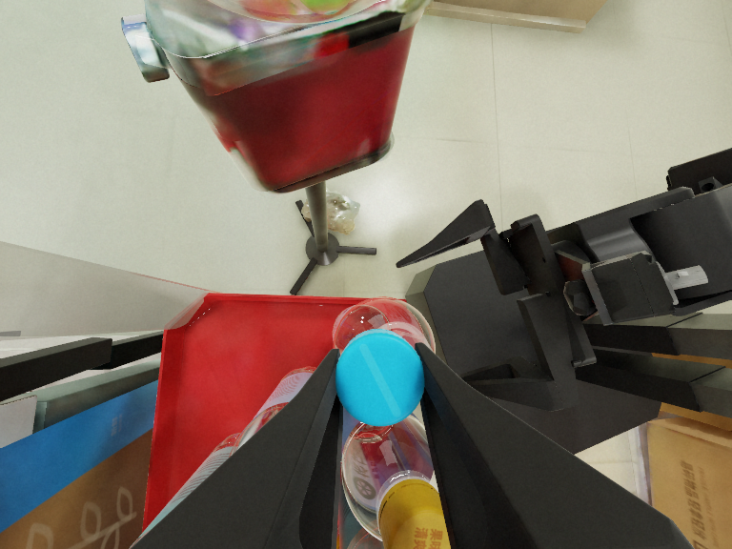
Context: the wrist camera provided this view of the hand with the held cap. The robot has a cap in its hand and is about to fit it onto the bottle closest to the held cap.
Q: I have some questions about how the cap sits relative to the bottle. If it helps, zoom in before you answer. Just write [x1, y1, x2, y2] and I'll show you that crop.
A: [250, 240, 470, 460]
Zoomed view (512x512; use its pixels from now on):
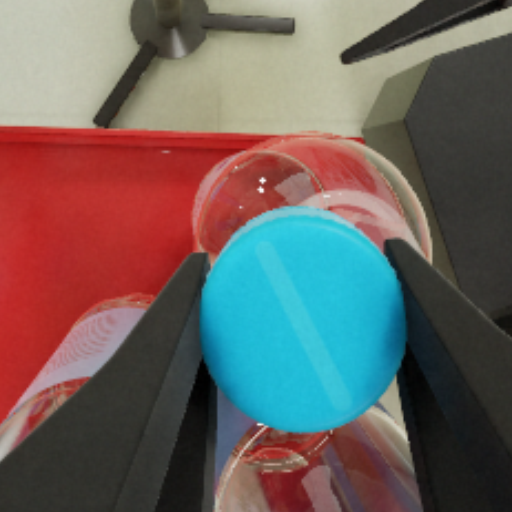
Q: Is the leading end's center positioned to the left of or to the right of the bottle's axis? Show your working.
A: Leading end at (299, 297), bottle at (368, 282)
Gap along the axis ≈ 6.4 mm
Pushed straight on, it lands at (293, 290)
Its miss has a component of 75.0 px to the left
Scale that way ≈ 5.62 px/mm
Offset = 75.0 / 5.62 = 13.3 mm
Final answer: left
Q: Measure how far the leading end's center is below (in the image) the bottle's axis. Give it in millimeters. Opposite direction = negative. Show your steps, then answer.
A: Leading end at (299, 297), bottle at (368, 282)
Gap along the axis ≈ 6.4 mm
Pushed straight on, it lands at (293, 290)
Its miss has a component of 6.8 px toward the bottom of the picture
Scale that way ≈ 5.9 px/mm
Offset = 6.8 / 5.9 = 1.2 mm
Final answer: 1.2
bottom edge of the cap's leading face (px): (299, 391)
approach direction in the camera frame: [-0.12, 0.14, 0.98]
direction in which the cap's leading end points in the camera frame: [0.02, 0.14, 0.99]
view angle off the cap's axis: 10 degrees
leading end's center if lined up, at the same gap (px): (378, 288)
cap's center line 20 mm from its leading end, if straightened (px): (322, 323)
